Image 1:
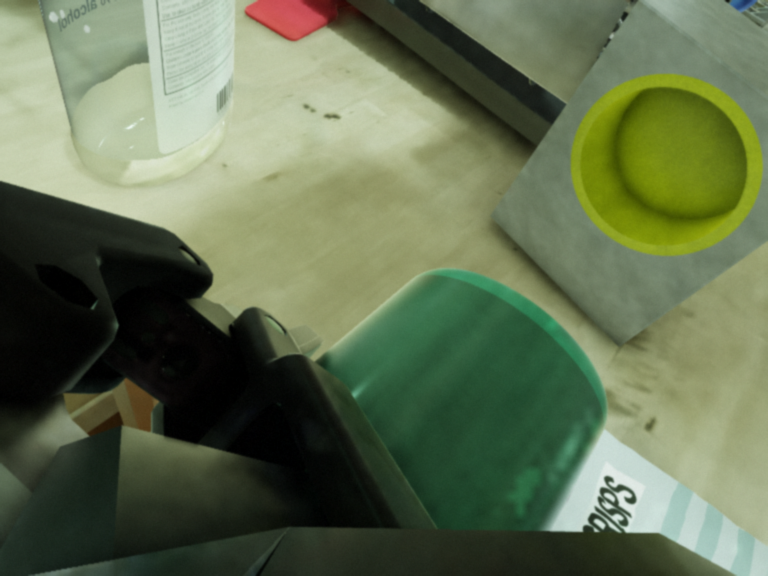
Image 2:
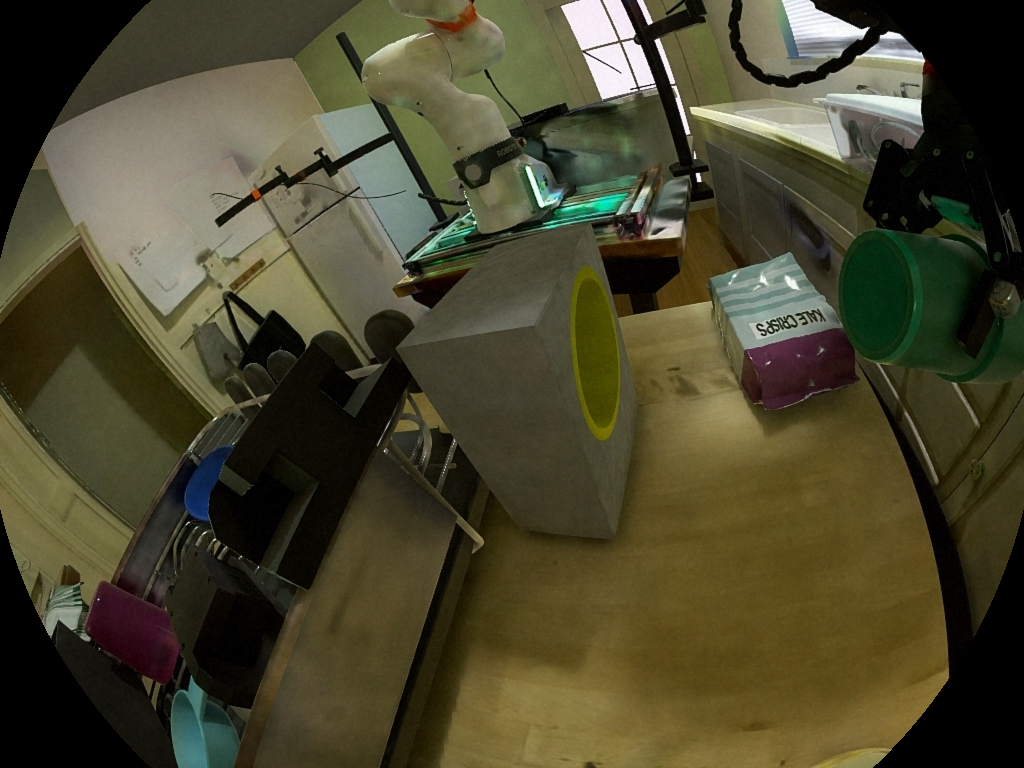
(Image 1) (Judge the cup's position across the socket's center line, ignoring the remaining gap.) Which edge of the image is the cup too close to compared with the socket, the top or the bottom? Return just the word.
bottom
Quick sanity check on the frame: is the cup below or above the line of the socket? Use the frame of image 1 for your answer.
Below
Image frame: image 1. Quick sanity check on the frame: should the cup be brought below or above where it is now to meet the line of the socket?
Above
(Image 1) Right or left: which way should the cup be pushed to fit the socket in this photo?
It should be pushed to the left.
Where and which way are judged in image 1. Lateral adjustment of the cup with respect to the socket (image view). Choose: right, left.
Left
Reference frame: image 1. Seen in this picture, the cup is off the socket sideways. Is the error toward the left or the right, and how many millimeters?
Toward the right, 21.5 mm
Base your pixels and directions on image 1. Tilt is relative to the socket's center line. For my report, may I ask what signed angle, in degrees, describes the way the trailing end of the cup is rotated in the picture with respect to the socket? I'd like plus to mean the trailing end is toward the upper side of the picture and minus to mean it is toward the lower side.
-15.3°
